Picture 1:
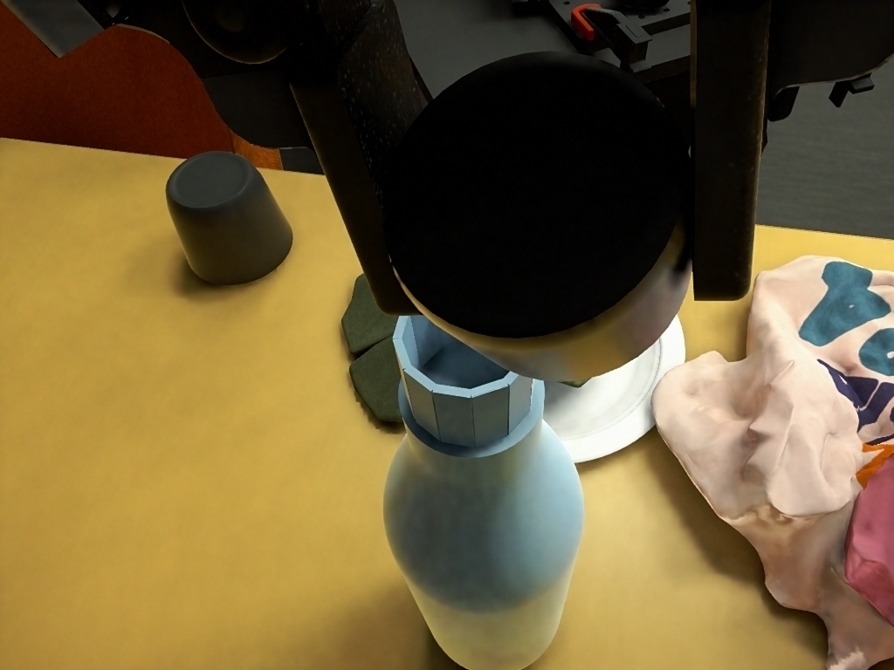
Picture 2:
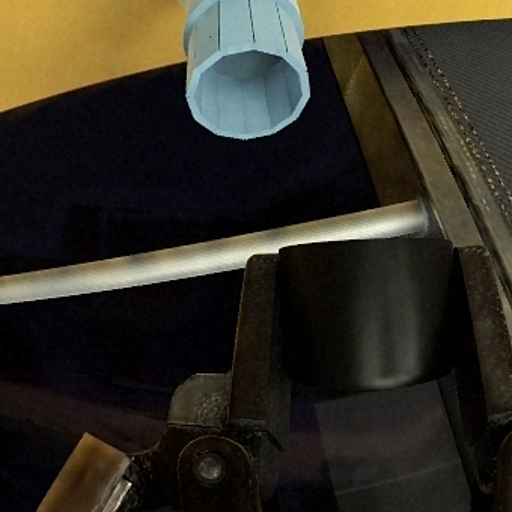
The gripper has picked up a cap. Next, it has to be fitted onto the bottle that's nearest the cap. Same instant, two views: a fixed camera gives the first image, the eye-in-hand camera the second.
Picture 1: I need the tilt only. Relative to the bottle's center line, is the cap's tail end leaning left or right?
left
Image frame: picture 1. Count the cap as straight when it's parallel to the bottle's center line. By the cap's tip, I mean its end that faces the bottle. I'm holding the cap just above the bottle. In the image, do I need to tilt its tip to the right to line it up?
No
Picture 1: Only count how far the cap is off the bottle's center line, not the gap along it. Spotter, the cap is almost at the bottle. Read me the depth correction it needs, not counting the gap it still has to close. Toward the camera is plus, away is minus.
-14.4 mm
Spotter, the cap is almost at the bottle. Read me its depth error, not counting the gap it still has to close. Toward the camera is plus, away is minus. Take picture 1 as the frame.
+14.4 mm
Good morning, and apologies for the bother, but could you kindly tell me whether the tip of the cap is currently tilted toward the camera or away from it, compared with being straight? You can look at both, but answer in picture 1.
Away
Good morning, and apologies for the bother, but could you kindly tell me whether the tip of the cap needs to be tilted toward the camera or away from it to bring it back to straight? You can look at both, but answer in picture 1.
Toward
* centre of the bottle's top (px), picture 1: (465, 332)
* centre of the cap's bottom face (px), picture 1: (562, 260)
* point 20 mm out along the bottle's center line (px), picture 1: (460, 276)
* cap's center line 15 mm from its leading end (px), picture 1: (544, 227)
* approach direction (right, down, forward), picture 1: [0.07, 0.55, 0.84]
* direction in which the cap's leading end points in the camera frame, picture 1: [0.32, 0.19, 0.93]
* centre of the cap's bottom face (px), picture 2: (365, 247)
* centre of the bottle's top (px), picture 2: (248, 95)
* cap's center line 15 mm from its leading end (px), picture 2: (368, 316)
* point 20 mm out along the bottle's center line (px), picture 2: (256, 153)
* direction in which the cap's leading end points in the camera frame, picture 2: [-0.04, -0.97, 0.24]
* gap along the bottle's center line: 42.2 mm
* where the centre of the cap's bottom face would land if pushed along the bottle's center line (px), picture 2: (326, 113)
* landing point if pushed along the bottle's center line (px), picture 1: (547, 392)
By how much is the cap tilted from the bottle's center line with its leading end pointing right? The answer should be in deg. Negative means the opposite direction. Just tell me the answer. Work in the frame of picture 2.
+11
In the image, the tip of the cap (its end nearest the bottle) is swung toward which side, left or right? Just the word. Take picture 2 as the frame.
right
